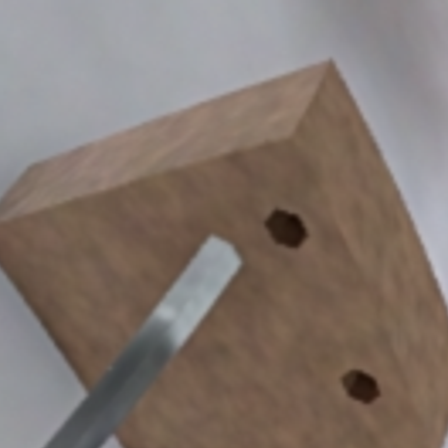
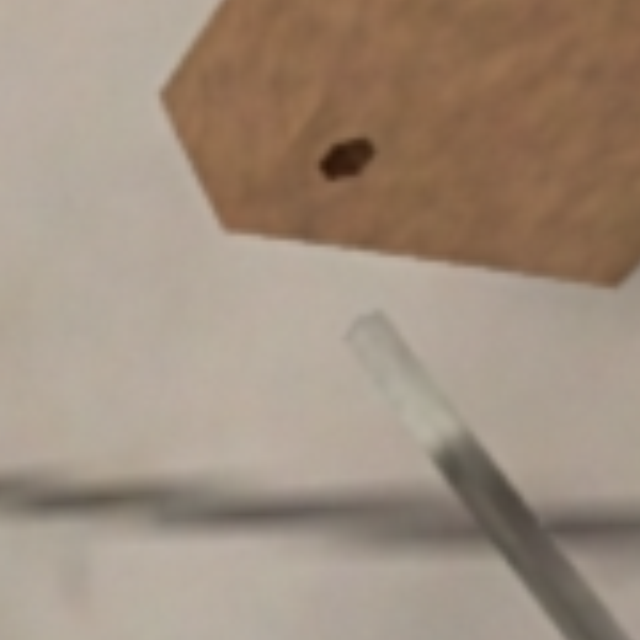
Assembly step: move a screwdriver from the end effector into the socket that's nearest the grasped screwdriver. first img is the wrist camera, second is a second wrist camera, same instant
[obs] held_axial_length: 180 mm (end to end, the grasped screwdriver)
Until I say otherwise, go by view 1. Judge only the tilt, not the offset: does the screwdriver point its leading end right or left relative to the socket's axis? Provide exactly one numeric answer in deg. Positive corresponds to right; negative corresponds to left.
3
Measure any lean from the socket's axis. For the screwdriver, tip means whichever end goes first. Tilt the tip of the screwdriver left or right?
Left
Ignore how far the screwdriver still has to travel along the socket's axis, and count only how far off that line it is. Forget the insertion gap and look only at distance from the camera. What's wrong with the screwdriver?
Too close to the camera.
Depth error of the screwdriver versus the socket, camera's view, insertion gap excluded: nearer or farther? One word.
nearer
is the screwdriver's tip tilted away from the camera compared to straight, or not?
no
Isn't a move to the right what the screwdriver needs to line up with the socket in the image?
Yes
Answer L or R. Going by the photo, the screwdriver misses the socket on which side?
L
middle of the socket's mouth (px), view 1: [286, 229]
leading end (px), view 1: [222, 253]
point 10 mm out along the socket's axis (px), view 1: [266, 266]
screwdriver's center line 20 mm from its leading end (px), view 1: [155, 346]
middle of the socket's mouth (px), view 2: [347, 159]
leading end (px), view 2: [365, 327]
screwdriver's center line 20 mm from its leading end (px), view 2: [456, 457]
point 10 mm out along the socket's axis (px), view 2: [380, 216]
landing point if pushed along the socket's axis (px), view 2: [300, 208]
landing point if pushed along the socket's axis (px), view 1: [266, 179]
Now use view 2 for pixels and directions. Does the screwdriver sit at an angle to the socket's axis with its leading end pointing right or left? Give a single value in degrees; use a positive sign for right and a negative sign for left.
-5
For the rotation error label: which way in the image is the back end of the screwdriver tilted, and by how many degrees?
Right, 5°
